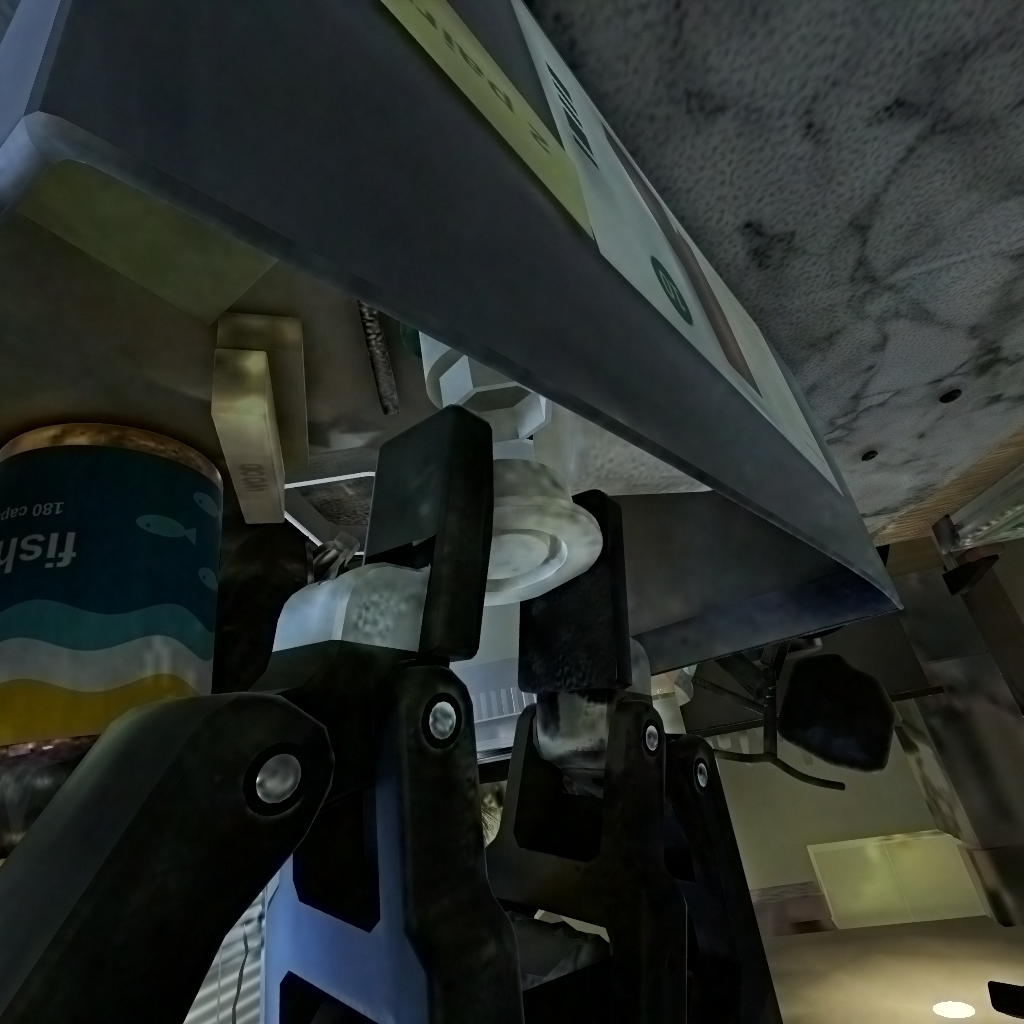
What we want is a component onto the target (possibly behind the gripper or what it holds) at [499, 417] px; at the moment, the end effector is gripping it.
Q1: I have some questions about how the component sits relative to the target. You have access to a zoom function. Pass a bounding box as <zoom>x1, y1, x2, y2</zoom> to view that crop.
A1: <zoom>350, 310, 610, 570</zoom>
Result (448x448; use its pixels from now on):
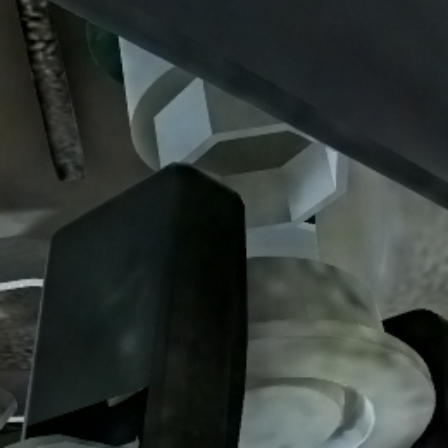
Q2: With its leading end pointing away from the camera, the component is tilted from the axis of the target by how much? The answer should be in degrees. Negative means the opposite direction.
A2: +9
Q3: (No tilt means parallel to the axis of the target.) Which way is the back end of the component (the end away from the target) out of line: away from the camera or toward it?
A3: Toward it
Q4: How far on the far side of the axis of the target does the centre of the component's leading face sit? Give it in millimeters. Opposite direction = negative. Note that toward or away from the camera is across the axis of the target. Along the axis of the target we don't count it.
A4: -0.8
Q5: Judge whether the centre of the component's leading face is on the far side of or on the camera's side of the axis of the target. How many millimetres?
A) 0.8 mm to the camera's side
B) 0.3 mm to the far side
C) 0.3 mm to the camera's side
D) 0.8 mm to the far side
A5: A
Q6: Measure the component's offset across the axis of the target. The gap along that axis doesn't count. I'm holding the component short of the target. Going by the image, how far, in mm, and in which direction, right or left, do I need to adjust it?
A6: 4.0 mm, right
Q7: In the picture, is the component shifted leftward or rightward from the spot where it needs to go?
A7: It's shifted leftward.
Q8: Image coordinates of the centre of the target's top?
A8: [258, 184]
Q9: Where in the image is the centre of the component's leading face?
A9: [249, 338]
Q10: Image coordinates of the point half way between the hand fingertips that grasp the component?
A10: [278, 272]
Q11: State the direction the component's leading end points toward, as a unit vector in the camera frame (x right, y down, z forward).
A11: [-0.16, -0.82, 0.54]
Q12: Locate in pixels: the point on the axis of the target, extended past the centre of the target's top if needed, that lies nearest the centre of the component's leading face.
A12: [286, 334]
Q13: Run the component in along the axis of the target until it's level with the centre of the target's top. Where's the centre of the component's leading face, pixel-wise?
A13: [223, 186]
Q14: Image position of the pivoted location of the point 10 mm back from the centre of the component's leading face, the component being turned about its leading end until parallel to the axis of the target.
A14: [264, 423]
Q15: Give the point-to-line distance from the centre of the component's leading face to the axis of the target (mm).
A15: 4.1 mm
